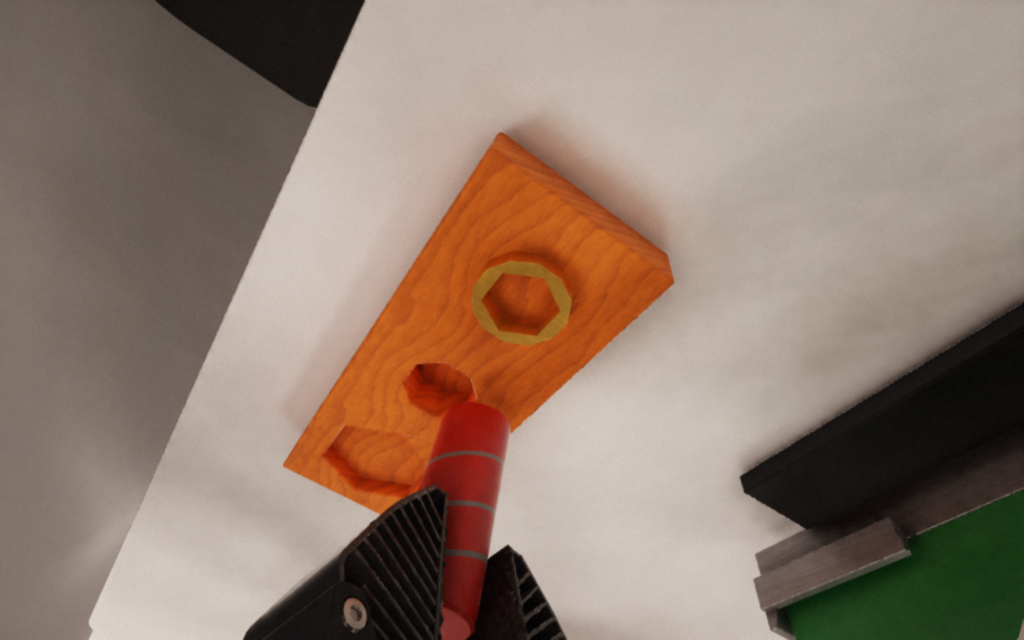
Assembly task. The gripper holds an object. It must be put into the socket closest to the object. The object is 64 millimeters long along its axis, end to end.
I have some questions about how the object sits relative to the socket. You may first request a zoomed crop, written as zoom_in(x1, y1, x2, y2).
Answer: zoom_in(370, 320, 610, 560)
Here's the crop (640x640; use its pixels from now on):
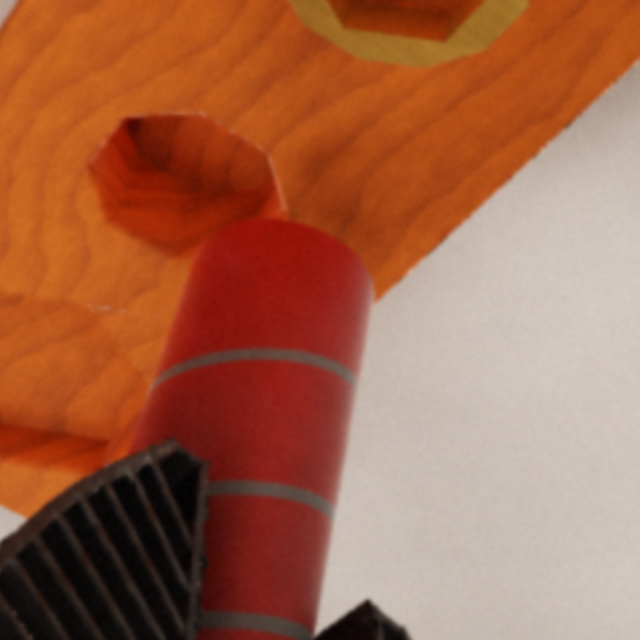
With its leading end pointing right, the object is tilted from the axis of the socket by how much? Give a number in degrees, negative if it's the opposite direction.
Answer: 0
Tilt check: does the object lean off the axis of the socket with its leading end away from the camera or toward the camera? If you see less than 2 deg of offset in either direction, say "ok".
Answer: ok
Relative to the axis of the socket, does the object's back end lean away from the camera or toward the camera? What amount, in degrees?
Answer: away, 1 deg
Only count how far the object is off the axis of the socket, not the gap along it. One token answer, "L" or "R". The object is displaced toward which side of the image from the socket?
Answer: R
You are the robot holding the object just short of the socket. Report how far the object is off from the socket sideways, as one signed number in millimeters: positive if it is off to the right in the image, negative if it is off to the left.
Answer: +16.1 mm
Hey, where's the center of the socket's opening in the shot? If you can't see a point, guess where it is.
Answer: (185, 190)
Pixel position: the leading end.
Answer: (283, 280)
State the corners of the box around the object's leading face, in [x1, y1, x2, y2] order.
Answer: [192, 212, 375, 342]
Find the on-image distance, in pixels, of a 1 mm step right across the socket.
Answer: 7.2
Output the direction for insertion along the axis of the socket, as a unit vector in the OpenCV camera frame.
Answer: [0.13, -0.57, 0.81]
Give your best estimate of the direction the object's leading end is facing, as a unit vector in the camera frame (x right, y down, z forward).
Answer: [0.13, -0.58, 0.81]
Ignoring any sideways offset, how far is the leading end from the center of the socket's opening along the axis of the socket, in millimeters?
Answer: 14.1 mm
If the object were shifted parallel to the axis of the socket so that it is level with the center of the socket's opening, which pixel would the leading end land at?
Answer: (303, 204)
